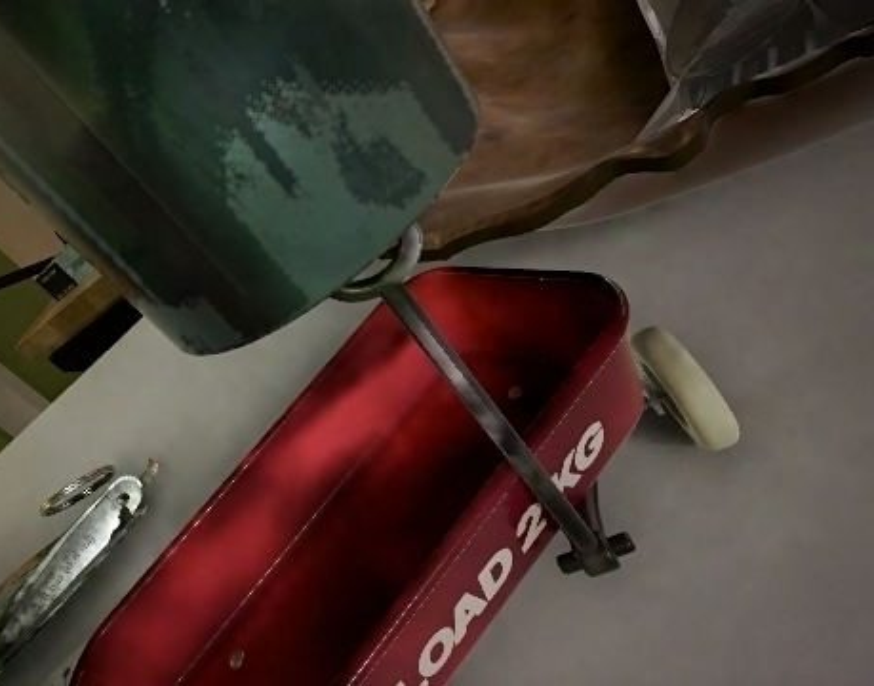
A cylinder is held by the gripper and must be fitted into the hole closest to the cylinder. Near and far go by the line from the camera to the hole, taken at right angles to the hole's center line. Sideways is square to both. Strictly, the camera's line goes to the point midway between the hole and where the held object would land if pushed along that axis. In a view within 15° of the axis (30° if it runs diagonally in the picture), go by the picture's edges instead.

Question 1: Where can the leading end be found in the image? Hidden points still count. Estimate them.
(311, 223)
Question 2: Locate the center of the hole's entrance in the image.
(309, 504)
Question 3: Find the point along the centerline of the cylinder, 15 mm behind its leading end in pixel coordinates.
(196, 80)
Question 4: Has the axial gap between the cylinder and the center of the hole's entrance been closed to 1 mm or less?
No
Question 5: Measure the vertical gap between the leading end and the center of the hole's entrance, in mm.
36.9
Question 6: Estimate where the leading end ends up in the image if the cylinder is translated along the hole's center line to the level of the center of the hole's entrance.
(507, 464)
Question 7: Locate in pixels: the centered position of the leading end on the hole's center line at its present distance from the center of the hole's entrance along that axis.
(123, 336)
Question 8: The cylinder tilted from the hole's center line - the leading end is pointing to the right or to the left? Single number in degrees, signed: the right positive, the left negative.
0
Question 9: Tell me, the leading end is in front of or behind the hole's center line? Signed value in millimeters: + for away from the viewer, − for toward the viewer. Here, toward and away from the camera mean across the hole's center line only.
-19.9
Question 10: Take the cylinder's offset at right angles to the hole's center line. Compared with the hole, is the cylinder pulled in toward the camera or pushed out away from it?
Pulled in
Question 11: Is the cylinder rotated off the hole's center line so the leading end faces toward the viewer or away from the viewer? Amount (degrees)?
1 deg toward
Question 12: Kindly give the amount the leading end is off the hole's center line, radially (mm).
29.6
